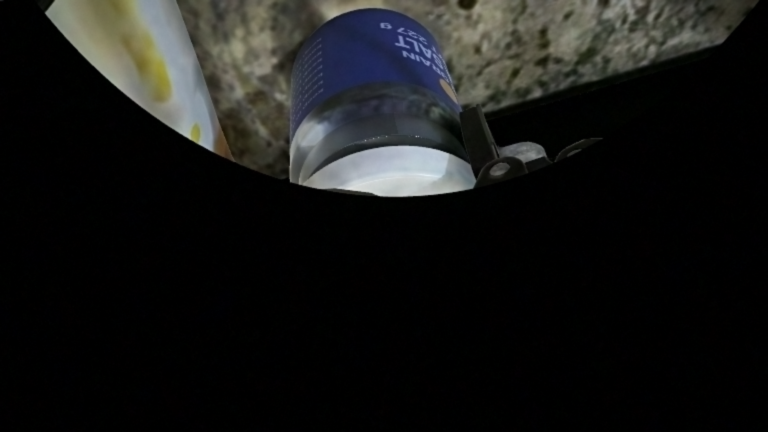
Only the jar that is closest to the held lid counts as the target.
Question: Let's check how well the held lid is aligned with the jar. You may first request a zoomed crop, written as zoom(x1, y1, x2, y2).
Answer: zoom(270, 50, 560, 340)
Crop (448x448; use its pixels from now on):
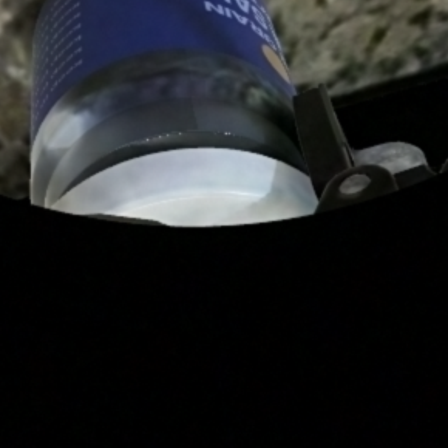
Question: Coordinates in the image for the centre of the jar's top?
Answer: [185, 246]
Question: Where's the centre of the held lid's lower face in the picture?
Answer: [187, 269]
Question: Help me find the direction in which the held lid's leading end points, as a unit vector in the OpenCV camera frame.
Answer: [-0.11, -0.73, 0.67]
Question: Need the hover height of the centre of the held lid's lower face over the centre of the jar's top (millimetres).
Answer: 6.3 mm
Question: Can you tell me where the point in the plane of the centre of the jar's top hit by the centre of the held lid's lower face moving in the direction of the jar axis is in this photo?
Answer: [183, 248]
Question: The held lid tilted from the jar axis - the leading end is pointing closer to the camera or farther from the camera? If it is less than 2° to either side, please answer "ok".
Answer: Closer
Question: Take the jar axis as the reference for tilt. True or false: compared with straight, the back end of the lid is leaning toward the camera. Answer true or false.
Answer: false
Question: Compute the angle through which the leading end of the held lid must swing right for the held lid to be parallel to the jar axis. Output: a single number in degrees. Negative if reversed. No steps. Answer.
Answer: -0.8
